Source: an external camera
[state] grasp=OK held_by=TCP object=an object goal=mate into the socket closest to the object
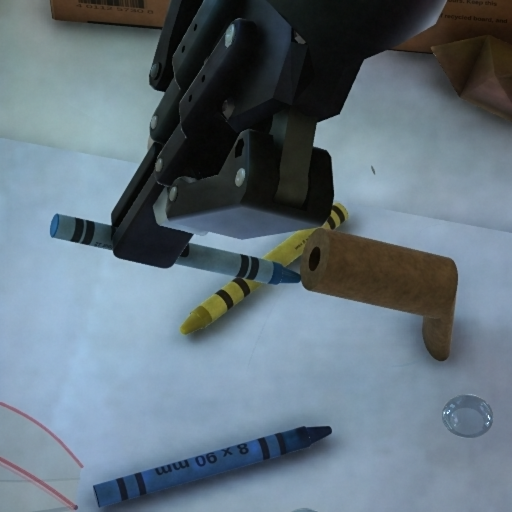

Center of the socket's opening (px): (314, 258)
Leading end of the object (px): (300, 279)
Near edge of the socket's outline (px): (319, 259)
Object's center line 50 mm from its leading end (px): (168, 250)
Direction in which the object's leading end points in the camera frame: [0.90, 0.20, 0.40]
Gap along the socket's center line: 2.8 mm
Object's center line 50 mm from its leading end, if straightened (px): (168, 249)
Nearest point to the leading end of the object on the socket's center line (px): (307, 257)
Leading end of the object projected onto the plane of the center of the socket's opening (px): (307, 280)
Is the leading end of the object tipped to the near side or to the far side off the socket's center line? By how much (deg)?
0°
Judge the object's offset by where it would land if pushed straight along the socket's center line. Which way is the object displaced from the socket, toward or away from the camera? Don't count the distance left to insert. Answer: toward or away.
away
